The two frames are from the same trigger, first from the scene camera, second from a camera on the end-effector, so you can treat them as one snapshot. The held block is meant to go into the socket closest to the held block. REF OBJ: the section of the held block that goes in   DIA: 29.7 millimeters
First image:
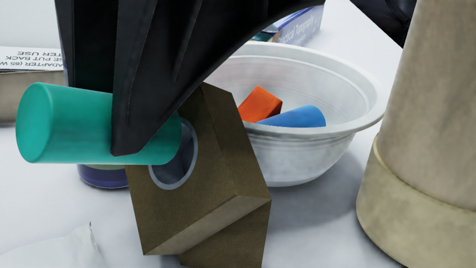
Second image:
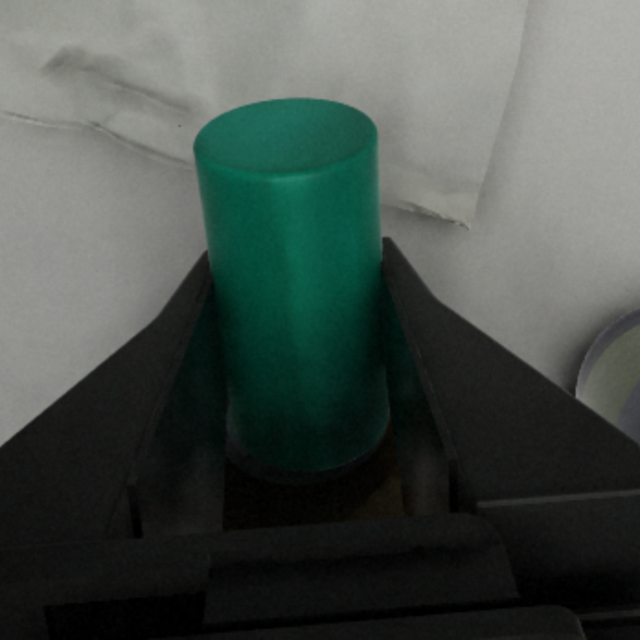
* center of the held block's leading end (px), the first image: [161, 133]
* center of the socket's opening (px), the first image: [171, 152]
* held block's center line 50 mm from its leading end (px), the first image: [58, 124]
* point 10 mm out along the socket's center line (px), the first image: [155, 149]
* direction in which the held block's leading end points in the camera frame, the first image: [0.65, 0.06, 0.76]
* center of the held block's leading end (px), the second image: [311, 416]
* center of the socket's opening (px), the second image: [301, 412]
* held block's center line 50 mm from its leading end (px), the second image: [289, 186]
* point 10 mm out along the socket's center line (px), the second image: [298, 377]
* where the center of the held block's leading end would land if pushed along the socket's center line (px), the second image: [313, 442]
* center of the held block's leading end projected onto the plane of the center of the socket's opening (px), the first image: [173, 136]

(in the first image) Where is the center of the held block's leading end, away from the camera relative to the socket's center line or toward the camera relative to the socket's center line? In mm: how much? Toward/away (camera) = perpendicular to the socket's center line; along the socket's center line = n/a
away, 1.2 mm

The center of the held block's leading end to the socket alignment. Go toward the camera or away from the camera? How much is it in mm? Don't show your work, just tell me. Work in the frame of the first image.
toward, 1.2 mm

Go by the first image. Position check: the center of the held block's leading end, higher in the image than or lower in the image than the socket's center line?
higher

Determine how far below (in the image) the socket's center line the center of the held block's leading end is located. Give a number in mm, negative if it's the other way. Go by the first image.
-8.0

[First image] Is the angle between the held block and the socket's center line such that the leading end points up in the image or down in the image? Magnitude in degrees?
up, 7°

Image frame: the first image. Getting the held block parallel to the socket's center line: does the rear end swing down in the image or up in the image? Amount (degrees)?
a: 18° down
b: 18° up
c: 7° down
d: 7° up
d
